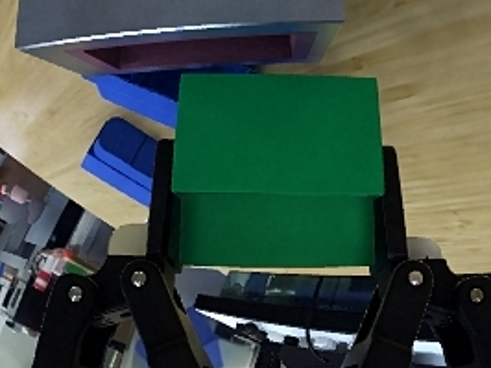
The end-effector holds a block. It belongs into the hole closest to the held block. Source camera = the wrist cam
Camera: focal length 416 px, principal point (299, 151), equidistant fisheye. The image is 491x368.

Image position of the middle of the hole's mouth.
(193, 52)
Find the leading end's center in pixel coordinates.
(278, 94)
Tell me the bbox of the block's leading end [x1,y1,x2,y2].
[180, 73, 377, 112]
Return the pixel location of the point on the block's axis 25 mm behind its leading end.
(277, 164)
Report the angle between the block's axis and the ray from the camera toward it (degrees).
66
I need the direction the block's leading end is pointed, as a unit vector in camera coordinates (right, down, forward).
[-0.01, -0.96, 0.27]
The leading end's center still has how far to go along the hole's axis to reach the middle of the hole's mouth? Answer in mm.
12.7 mm
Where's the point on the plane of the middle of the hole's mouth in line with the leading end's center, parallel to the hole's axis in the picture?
(276, 58)
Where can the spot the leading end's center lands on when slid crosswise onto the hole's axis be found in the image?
(194, 92)
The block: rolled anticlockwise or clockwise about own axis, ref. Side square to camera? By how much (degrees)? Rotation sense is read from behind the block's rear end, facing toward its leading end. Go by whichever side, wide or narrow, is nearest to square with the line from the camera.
2° clockwise
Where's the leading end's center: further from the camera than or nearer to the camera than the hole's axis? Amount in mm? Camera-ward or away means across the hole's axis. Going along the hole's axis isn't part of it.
Hard to tell from this view: somewhere between 5.0 mm further and 15.0 mm further. I'd look again from closer, or from another side.
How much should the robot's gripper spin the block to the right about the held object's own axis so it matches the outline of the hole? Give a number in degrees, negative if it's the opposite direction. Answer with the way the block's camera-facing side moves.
-1
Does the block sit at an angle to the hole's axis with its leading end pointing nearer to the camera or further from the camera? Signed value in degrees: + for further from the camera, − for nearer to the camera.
16
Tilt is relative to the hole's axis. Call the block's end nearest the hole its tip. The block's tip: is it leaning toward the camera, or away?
away
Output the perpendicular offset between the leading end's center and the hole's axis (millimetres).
30.3
